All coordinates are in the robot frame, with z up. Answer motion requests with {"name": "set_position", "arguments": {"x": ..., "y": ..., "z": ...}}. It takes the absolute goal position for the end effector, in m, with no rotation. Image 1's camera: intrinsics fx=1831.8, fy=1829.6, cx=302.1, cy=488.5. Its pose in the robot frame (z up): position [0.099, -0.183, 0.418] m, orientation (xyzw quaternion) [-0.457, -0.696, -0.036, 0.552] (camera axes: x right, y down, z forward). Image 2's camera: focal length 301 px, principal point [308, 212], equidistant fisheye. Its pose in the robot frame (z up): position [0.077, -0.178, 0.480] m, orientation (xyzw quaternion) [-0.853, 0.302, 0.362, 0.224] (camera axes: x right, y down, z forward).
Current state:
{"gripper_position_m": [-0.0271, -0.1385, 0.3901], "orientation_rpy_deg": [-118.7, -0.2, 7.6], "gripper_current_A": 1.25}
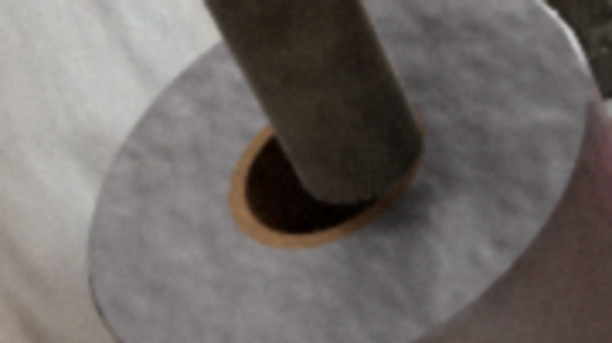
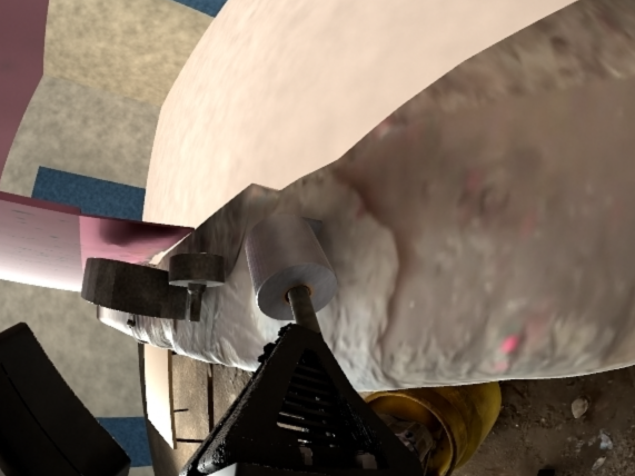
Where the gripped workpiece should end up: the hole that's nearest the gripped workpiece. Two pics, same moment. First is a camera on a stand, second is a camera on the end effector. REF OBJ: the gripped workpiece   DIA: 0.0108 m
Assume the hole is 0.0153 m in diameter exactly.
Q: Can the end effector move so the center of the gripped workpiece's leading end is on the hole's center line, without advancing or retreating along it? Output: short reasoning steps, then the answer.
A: Now at [-0.0271, -0.1385, 0.3901]
Move by [-0.0051, -0.0019, -0.0041]
x: -0.0271 - 0.0051 = -0.0322
y: -0.1385 - 0.0019 = -0.1404
z: 0.3901 - 0.0041 = 0.3860
Answer: {"name": "set_position", "arguments": {"x": -0.0322, "y": -0.1404, "z": 0.3860}}
